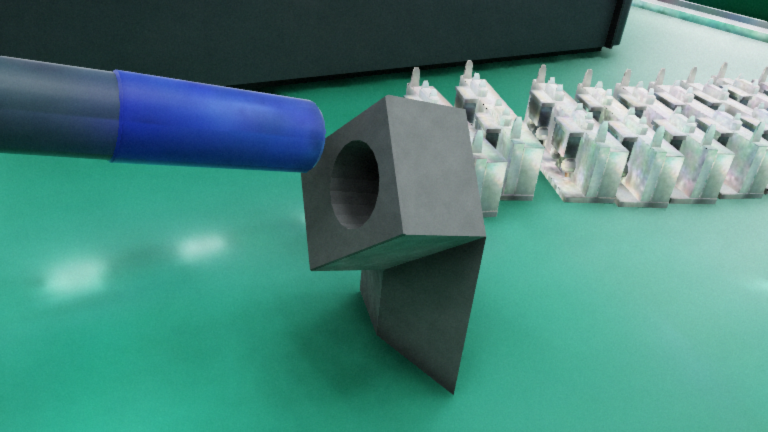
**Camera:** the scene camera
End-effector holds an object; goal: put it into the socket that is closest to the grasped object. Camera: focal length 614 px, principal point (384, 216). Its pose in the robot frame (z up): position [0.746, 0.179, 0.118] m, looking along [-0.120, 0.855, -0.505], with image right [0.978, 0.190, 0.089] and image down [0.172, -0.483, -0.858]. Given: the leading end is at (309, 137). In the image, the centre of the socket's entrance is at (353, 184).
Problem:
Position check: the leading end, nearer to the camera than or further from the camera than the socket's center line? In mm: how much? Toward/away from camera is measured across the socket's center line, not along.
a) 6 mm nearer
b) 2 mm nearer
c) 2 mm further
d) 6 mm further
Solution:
d
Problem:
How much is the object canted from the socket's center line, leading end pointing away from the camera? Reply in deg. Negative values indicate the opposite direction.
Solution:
-1
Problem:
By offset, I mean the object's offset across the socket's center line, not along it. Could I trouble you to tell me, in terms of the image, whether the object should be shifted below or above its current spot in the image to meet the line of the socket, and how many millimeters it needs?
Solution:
Below, 10 mm
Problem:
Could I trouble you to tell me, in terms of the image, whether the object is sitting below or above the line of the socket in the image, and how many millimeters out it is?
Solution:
Above, 10 mm
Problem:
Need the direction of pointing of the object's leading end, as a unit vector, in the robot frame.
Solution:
[0.73, 0.64, -0.23]
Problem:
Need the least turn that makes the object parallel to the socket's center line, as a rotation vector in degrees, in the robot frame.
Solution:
[-1, 1, 0]
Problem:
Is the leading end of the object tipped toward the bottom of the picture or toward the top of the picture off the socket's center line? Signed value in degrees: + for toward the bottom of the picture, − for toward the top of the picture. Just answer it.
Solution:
-1
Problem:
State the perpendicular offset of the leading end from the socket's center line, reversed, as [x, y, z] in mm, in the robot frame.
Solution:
[4.5, -7.8, -6.8]
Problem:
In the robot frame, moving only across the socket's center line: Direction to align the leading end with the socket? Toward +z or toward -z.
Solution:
-z
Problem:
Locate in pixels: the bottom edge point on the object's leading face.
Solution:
(307, 173)
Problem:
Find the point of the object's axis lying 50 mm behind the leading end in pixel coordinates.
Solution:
(65, 112)
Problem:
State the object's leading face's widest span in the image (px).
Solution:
72 px
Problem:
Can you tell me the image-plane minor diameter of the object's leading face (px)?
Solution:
34 px
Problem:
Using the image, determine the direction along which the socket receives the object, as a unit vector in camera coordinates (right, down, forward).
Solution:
[0.81, 0.04, 0.59]
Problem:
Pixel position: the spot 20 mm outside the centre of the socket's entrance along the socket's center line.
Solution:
(274, 178)
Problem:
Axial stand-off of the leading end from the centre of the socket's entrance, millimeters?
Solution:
9 mm
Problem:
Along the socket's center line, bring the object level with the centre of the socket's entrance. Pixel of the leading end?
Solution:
(344, 141)
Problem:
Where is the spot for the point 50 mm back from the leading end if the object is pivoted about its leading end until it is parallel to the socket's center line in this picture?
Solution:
(66, 106)
